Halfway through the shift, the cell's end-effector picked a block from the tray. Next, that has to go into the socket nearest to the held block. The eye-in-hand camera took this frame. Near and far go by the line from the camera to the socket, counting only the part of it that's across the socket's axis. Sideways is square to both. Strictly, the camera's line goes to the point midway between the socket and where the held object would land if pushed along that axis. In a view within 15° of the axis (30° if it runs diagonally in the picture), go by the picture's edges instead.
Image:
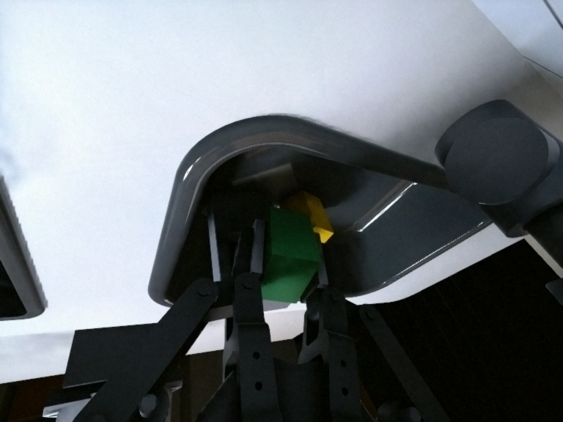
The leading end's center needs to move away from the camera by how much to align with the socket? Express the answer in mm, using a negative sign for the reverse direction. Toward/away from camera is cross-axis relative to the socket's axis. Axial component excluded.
8.0
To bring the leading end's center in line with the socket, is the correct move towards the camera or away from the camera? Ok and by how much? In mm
8.0 mm away
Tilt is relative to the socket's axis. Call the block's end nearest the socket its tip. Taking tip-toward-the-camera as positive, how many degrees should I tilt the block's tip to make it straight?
-11.3 degrees
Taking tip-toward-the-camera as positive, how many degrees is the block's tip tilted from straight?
11.3 degrees
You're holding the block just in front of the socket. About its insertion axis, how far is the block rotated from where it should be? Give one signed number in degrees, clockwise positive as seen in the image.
+14.3°
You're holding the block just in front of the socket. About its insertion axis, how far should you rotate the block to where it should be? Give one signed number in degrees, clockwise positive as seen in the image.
-14.3°
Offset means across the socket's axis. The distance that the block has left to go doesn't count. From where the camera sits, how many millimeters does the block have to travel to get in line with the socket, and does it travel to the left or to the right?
17.8 mm, to the left
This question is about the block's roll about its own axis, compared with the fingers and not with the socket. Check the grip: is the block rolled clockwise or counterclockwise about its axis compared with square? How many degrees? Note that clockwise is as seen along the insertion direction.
1.3° counterclockwise
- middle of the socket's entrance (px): [251, 256]
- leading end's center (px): [273, 274]
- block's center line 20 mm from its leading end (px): [283, 252]
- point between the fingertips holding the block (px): [283, 243]
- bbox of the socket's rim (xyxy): [226, 231, 278, 288]
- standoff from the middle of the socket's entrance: 8.1 mm
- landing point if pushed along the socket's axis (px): [269, 279]
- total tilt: 12.1°
